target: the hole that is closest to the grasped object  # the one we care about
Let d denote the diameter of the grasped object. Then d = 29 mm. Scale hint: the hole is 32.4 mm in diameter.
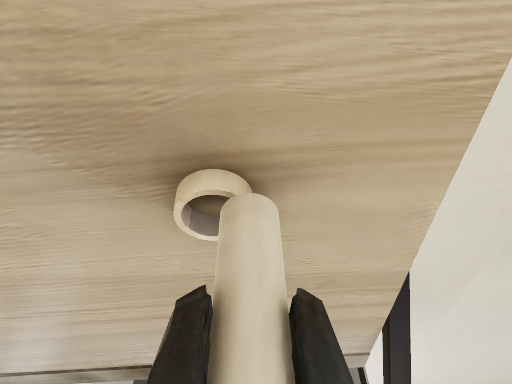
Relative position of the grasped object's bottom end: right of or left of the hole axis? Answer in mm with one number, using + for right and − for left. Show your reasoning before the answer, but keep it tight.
Leading end at (249,215), hole at (213,217)
Gap along the axis ≈ 3.4 mm
Pushed straight in, it lands at (249,210)
Its miss has a component of 35.5 px right
Scale that way ≈ 1.97 px/mm
Offset = 35.5 / 1.97 = 18.0 mm
Answer: 18.0
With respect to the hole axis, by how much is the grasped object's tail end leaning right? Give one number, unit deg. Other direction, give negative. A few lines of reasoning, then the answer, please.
Leading end at (249,215)
50 mm back along its center line: (250,301)
If it were straight, that would be at (252,310)
The difference has a component of 3.1 px left
At about 2.52 px/mm, that's 3.1 / 2.52 = 1.2 mm
Its tail end leans asin(1.2 / 50) = 1° that way, so its leading end points right
Answer: -1
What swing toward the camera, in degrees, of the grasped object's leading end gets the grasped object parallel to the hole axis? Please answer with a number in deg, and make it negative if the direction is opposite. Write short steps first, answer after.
If it were straight, the grasped object would be seen about 49° from end-on
It's seen about 42° from end-on
Its tail end leans 49 - 42 = 7° toward the camera, so its leading end points away from the camera
Answer: 7
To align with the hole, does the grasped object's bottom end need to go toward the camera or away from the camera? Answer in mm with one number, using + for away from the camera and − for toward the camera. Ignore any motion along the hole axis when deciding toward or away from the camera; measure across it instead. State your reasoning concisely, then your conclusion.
Leading end at (249,215), hole at (213,217)
Gap along the axis ≈ 3.4 mm
Pushed straight in, it lands at (249,210)
Its miss has a component of 7.1 px toward the camera
Scale that way ≈ 1.29 px/mm
Offset = 7.1 / 1.29 = 5.5 mm
Answer: 5.5
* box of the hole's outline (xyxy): [181, 195, 244, 236]
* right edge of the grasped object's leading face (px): (278,216)
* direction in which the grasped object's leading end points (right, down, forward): [-0.02, -0.62, 0.79]
